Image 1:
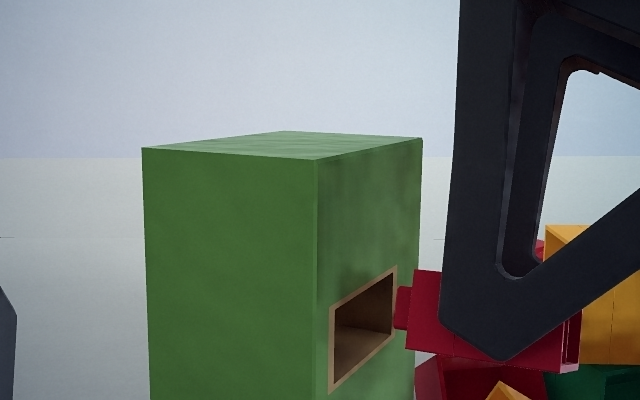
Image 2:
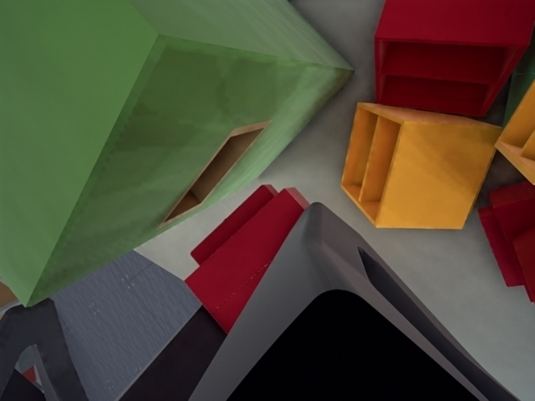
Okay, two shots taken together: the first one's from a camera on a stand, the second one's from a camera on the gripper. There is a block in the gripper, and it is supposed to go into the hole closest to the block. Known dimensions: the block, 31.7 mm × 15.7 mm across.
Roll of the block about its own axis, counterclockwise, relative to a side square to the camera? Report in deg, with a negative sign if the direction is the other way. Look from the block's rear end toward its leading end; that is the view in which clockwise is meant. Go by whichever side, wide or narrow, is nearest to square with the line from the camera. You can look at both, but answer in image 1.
-0.9

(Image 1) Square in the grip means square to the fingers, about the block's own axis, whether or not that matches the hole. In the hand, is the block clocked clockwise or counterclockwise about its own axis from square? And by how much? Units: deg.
clockwise, 10.6°

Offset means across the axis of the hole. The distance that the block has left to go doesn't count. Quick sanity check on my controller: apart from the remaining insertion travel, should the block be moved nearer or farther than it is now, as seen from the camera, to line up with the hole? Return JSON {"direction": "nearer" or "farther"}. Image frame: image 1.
{"direction": "farther"}

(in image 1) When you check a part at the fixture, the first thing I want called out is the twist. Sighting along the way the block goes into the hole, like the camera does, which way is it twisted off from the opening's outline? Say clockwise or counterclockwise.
clockwise

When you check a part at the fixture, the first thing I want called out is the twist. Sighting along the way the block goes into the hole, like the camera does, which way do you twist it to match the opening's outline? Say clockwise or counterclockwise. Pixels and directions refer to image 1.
counterclockwise
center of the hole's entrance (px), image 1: (365, 323)
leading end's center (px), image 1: (413, 310)
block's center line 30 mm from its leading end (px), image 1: (556, 329)
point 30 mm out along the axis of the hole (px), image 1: (497, 348)
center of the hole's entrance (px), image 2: (212, 176)
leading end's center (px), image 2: (230, 217)
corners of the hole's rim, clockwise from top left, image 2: (230, 136), (264, 127), (201, 203), (163, 223)
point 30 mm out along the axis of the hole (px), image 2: (291, 263)
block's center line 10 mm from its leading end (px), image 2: (257, 248)
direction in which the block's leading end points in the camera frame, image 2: [-0.66, -0.74, 0.10]
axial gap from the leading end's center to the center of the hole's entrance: 11 mm
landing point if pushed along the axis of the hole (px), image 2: (199, 183)
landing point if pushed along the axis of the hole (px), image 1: (365, 301)
